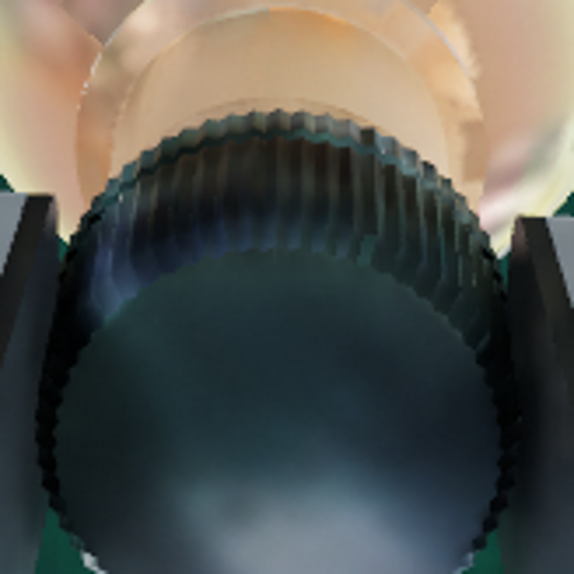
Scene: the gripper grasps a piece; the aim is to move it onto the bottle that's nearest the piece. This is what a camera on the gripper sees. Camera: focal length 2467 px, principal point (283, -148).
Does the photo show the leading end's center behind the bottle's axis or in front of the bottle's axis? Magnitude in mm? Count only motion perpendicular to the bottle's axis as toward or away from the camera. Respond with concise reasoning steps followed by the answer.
Leading end at (280, 320), bottle at (278, 260)
Gap along the axis ≈ 7.4 mm
Pushed straight on, it lands at (282, 264)
Its miss has a component of 3.5 px away from the viewer
Scale that way ≈ 12.89 px/mm
Offset = 3.5 / 12.89 = 0.3 mm
Answer: Behind, 0.3 mm
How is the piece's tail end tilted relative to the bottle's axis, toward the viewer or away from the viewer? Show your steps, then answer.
Leading end at (280, 320)
10 mm back along its center line: (278, 394)
If it were straight, that would be at (278, 403)
The difference has a component of 8.4 px toward the viewer
At about 13.98 px/mm, that's 8.4 / 13.98 = 0.6 mm
Its tail end leans asin(0.6 / 10) = 3° that way, so its leading end points away from the viewer
Answer: Toward
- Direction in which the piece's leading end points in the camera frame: [0.01, -0.28, 0.96]
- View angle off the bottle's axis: 29°
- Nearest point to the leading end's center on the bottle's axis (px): (276, 316)
